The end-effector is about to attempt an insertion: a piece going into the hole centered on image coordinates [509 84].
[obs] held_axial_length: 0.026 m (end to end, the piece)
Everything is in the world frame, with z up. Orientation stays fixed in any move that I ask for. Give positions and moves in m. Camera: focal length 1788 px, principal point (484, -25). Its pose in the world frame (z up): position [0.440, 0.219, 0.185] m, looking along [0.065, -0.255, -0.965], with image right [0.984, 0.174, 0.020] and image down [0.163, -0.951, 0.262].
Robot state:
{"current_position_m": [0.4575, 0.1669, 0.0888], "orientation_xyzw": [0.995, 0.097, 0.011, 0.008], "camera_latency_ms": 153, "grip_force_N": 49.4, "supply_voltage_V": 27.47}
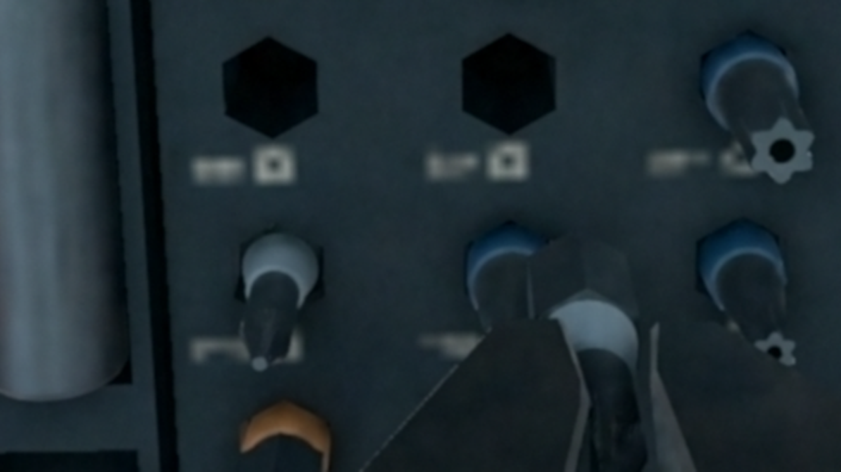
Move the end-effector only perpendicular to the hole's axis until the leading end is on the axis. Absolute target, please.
[0.4526, 0.1730, 0.0888]
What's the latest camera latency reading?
153 ms
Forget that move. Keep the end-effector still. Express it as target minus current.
[0.0000, 0.0000, 0.0000]
